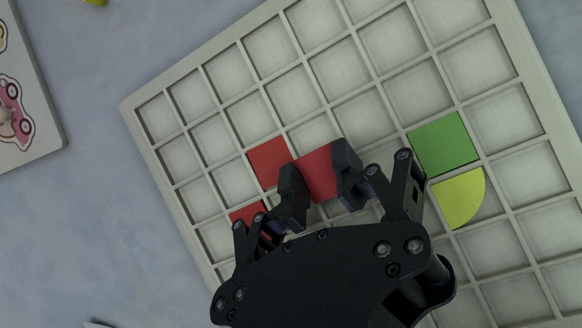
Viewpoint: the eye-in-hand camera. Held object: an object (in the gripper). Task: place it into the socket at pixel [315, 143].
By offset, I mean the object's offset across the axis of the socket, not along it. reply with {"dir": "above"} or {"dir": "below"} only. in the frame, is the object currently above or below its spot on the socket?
{"dir": "below"}
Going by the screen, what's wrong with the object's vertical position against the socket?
It's low
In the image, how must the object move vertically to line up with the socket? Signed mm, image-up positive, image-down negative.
+13 mm
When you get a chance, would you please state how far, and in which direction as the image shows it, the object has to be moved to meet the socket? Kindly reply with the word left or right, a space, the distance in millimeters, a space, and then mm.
left 9 mm
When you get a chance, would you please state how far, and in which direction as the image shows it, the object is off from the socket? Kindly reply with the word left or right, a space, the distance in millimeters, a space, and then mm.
right 9 mm
